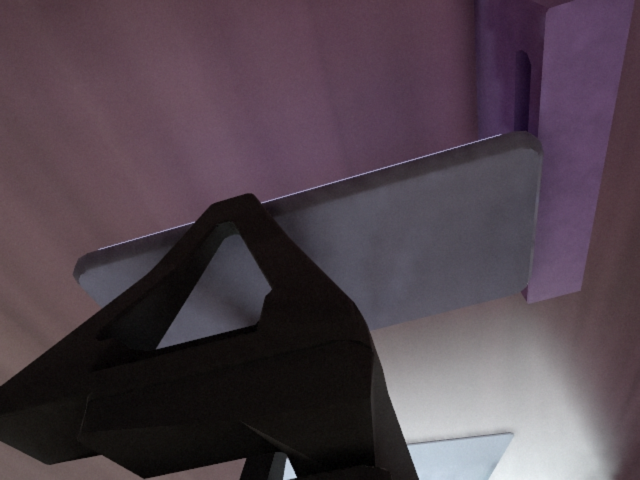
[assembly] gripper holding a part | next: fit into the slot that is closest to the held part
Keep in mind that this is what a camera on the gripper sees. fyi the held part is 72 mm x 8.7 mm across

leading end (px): (534, 218)
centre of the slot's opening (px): (519, 156)
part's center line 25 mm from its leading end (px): (461, 238)
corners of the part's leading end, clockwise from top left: (536, 131), (547, 142), (532, 286), (524, 274)
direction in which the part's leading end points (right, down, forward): [0.96, -0.26, -0.09]
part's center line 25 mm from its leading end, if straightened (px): (462, 238)
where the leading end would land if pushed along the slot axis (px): (541, 217)
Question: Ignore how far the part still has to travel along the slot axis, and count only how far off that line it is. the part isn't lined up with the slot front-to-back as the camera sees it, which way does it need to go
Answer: back, away from the camera
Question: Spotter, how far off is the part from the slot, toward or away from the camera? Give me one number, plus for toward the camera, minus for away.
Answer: +3.3 mm
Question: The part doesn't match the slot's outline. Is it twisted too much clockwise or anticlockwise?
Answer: clockwise
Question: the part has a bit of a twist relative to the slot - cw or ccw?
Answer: cw
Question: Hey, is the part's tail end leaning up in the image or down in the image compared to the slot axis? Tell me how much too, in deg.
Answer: 0.4 deg up
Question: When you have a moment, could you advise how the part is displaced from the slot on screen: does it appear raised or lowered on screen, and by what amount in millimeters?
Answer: Lowered, 22.3 mm
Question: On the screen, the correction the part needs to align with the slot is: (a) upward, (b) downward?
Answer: (a) upward
